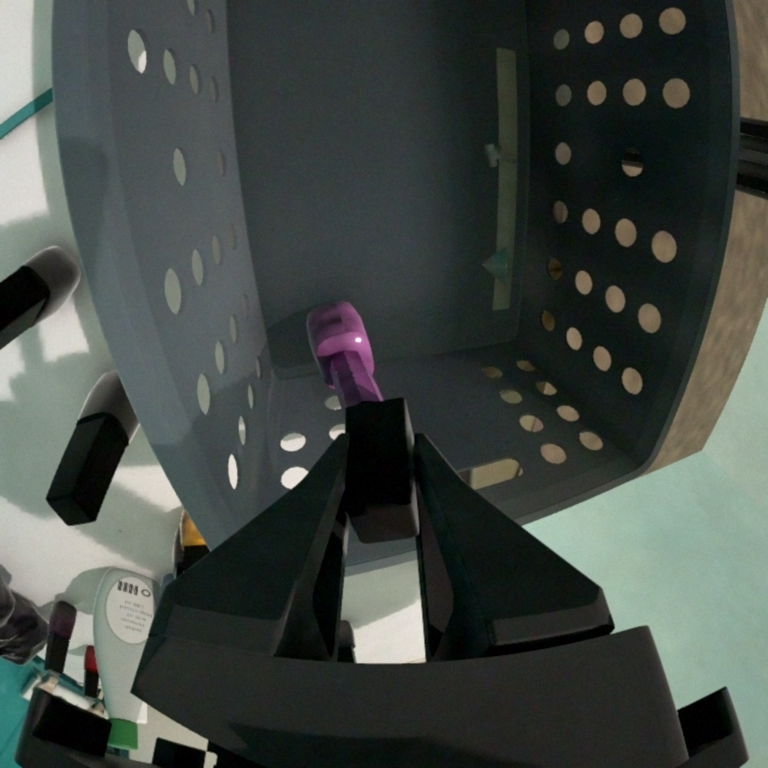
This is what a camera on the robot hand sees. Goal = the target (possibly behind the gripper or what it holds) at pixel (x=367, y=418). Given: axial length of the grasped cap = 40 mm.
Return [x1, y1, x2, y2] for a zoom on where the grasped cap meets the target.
[300, 360, 500, 560]
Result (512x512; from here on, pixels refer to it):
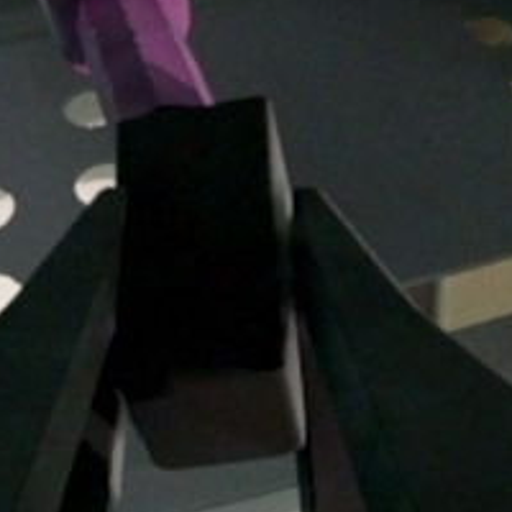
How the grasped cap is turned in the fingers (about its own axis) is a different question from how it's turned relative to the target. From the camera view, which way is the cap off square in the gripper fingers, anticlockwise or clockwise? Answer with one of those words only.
anticlockwise
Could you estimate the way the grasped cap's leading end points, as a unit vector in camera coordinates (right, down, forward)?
[-0.02, -0.56, 0.83]
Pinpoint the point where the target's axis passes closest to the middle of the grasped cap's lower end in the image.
(182,172)
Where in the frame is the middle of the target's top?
(173,149)
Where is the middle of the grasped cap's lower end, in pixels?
(205,167)
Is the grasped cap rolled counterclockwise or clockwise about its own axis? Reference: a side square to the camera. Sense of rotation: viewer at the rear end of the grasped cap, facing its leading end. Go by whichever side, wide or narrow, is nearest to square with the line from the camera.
counterclockwise
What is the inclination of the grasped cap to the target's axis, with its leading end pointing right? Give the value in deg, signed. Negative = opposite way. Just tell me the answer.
14
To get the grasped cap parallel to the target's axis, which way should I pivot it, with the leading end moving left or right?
left
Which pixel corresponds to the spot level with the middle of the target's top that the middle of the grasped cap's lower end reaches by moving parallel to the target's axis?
(196,144)
